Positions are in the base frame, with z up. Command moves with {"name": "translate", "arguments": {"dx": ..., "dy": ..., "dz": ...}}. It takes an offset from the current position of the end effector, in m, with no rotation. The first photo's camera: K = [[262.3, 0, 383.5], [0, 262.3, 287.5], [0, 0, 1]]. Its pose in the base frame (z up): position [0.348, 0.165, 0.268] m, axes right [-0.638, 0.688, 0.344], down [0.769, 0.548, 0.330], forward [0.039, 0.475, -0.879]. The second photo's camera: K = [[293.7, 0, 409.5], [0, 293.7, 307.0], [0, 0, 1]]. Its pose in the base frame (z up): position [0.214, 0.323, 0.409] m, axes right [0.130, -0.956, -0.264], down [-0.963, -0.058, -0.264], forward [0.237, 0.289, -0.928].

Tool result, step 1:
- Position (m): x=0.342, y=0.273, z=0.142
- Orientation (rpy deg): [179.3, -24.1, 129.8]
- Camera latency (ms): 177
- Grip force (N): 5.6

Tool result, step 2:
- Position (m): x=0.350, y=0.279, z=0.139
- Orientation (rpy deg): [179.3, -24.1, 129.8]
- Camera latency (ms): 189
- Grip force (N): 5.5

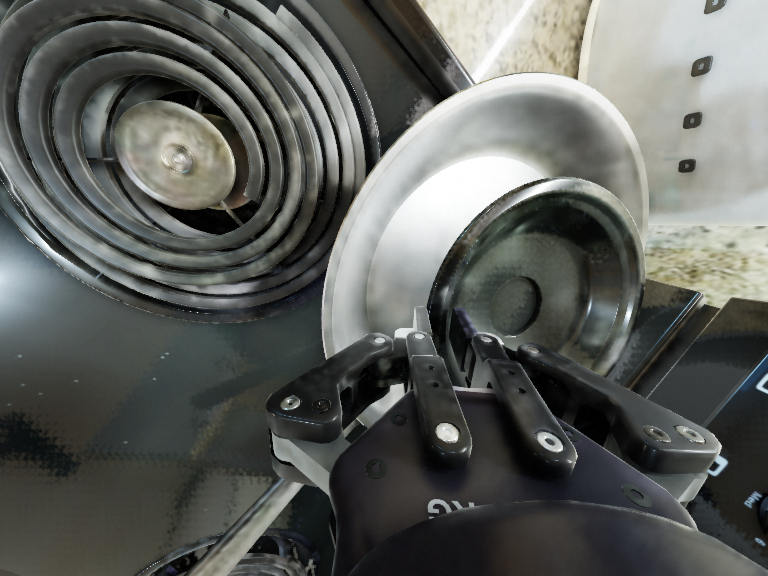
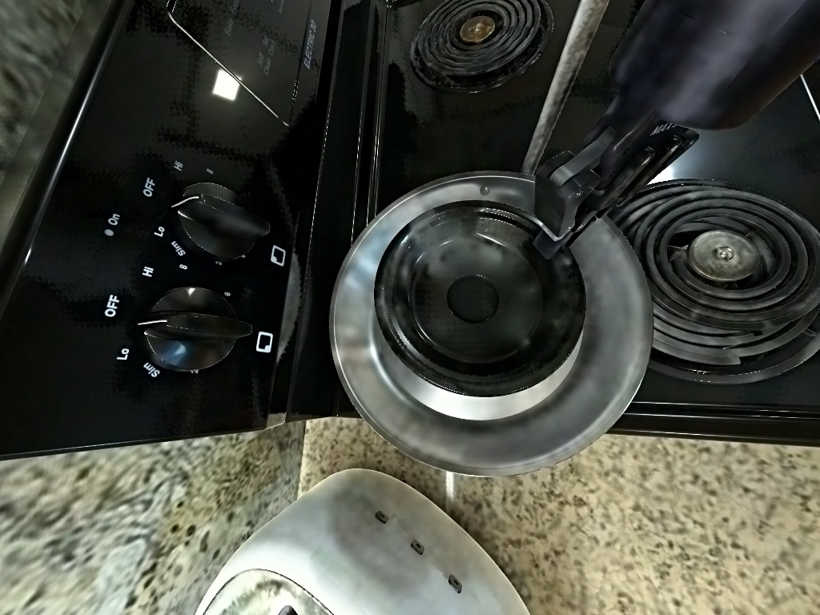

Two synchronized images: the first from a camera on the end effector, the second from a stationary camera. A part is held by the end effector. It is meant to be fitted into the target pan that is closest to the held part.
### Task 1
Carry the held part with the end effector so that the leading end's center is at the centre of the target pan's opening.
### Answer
{"name": "translate", "arguments": {"dx": -0.003, "dy": 0.001, "dz": -0.004}}
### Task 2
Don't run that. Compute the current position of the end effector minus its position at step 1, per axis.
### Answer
x=0.008, y=0.006, z=-0.003
